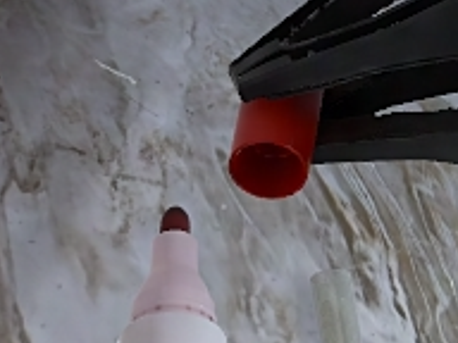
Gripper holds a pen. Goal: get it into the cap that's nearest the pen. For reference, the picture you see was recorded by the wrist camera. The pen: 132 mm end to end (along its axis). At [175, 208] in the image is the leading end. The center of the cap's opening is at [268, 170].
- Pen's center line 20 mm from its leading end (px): [173, 304]
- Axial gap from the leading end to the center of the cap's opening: 26 mm
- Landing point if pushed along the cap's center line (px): [201, 119]
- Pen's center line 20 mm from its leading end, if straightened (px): [152, 295]
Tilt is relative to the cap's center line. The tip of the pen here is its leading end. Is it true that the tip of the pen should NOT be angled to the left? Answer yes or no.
yes
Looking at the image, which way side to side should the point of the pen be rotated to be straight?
Right
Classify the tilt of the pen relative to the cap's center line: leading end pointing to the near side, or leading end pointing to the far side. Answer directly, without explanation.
Near side
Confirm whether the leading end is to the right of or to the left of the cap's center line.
Left
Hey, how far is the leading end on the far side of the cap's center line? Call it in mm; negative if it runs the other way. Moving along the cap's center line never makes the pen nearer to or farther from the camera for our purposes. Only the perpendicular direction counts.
-9
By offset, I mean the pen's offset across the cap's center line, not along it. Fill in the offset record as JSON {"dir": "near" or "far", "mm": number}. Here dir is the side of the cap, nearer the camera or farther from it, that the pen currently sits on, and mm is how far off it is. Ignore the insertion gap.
{"dir": "near", "mm": 9}
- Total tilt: 11 deg
